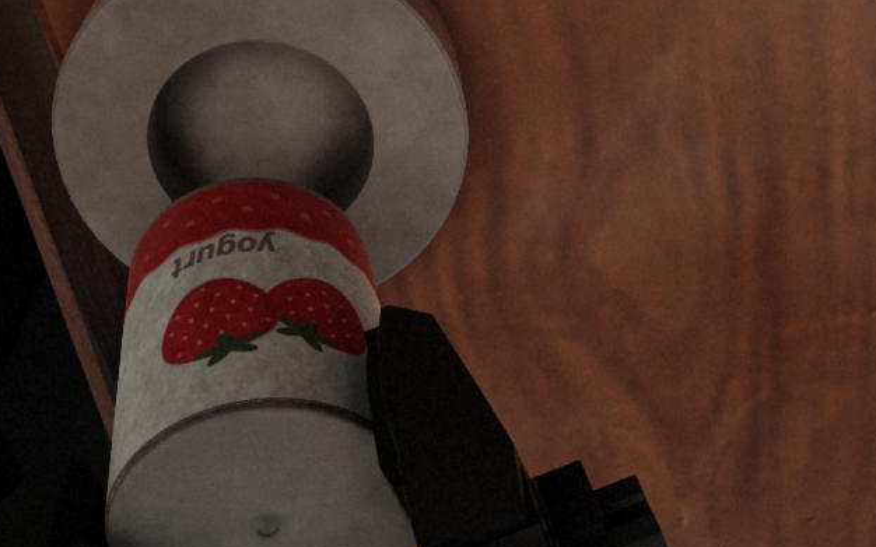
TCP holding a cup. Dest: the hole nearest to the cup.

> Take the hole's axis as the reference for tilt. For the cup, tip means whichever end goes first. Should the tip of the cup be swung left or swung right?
It should be swung right.

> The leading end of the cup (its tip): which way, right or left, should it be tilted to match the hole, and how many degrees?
Right, 7°

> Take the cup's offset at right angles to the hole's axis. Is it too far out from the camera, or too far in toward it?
Too far out from the camera, 12 mm.

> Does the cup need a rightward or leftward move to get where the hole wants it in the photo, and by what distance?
Leftward, 2 mm

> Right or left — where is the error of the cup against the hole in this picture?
Right
